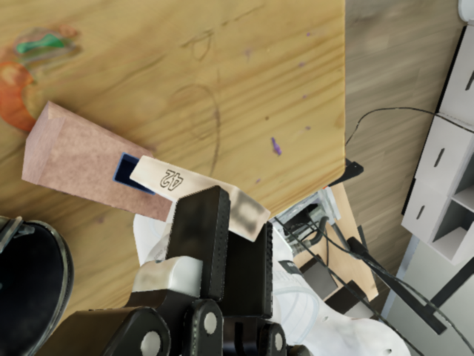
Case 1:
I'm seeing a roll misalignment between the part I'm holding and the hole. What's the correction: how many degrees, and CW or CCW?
8° CCW

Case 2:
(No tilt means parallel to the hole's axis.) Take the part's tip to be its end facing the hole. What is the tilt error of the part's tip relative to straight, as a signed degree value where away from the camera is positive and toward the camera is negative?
+3°

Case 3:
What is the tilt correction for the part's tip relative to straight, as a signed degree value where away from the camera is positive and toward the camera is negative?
-3°

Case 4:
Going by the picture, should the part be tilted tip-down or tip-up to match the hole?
tip-down
